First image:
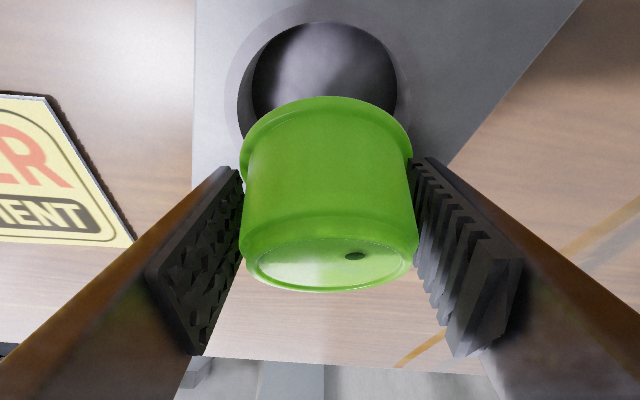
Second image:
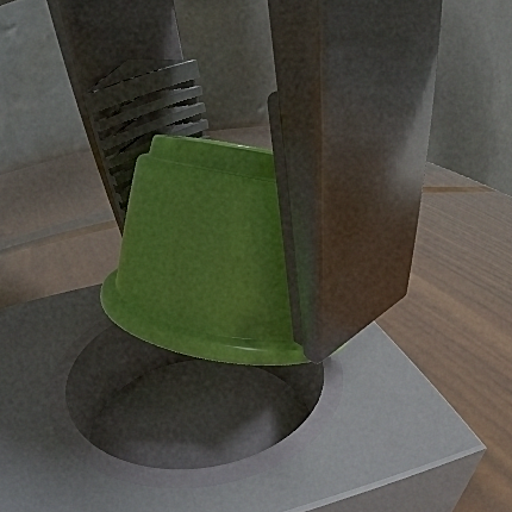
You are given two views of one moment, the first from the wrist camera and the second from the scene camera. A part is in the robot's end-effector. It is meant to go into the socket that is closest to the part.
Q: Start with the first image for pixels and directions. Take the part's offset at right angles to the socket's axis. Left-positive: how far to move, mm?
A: 1 mm

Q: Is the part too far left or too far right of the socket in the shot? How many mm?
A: Right, 1 mm

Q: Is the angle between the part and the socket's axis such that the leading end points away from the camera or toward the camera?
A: toward

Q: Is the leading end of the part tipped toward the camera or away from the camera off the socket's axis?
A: toward

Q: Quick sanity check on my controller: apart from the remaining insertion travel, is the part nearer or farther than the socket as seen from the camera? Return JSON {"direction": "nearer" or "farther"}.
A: {"direction": "farther"}

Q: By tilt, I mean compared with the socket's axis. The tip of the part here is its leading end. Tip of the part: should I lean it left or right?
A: Right.

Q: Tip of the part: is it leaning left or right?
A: Left.
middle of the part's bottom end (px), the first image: [325, 170]
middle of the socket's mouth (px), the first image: [323, 126]
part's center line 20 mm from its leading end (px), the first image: [327, 228]
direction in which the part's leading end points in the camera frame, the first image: [-0.01, -0.82, 0.57]
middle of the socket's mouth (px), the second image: [192, 366]
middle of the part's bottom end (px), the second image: [227, 305]
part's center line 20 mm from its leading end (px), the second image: [246, 207]
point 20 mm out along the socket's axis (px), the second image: [184, 278]
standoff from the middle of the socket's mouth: 10 mm
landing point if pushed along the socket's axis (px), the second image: [228, 346]
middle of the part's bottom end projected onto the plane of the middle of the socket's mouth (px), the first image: [325, 153]

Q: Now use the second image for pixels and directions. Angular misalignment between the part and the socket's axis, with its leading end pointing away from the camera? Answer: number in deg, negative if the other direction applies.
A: -9

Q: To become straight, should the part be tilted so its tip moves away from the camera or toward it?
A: It should be tilted so its tip moves away from the camera.

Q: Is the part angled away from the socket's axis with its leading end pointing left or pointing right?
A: left

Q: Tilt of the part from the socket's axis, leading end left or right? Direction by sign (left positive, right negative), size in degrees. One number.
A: 11
